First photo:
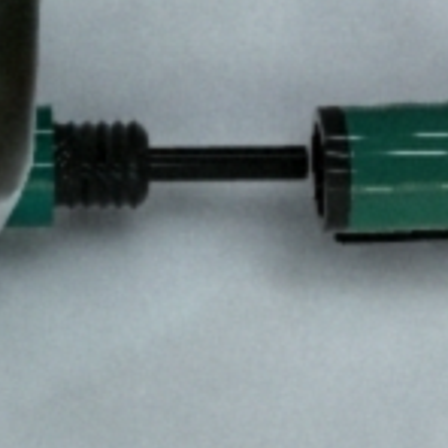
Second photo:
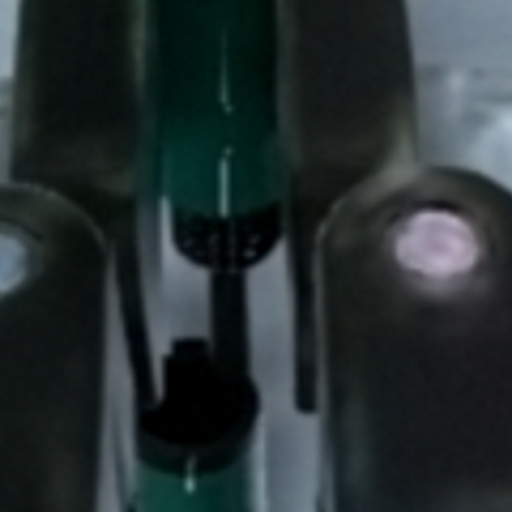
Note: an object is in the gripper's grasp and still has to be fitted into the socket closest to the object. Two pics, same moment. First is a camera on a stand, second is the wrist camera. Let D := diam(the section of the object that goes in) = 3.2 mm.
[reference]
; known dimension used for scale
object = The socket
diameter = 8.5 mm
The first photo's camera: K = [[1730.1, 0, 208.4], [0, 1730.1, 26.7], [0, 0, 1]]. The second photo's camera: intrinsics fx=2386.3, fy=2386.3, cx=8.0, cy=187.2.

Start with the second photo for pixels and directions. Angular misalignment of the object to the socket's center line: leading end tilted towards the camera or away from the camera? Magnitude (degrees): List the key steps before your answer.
If it were straight, the object would be seen about 44° from end-on
It's seen about 40° from end-on
Its rear end leans 44 - 40 = 4° towards the camera, so its leading end points away from the camera
Answer: away, 4°
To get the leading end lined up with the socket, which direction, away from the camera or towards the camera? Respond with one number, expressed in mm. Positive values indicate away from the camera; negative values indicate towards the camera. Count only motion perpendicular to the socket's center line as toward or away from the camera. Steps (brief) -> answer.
The second photo: leading end at (232, 367), socket at (188, 403)
The first photo: leading end at (305, 162), socket at (319, 170)
Let g be the gap along the axis, d the offset away from the second photo's camera, and s the offset to the right in the second photo
s ≈ 3.5 mm
In the second photo it looks 2.6 mm out along the axis: 0.68 g + 0.73 d - 0.01 s = 2.6
In the first photo it looks 1.2 mm out along the axis: 0.99 g + 0.09 d + 0.07 s = 1.2
Solving: g = 0.7 mm, d = 3.0 mm
Answer: -3.0
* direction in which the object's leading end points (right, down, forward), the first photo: [0.99, 0.00, 0.11]
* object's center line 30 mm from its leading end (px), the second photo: (219, 87)
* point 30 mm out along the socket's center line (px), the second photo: (171, 105)
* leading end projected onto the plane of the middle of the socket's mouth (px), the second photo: (232, 372)
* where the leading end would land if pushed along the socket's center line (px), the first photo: (312, 162)
